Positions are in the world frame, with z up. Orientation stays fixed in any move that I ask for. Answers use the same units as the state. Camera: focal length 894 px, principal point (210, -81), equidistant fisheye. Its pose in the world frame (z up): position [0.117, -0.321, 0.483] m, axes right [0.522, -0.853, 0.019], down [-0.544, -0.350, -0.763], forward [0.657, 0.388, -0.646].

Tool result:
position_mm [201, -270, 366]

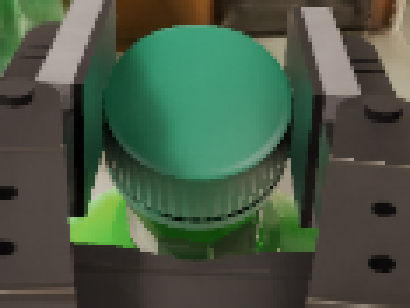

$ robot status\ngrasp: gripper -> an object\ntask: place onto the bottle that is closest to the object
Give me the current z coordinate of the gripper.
366 mm
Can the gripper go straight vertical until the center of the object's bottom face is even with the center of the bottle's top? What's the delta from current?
[0, 0, -13]
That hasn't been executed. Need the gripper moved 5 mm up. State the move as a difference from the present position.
[0, 0, 5]
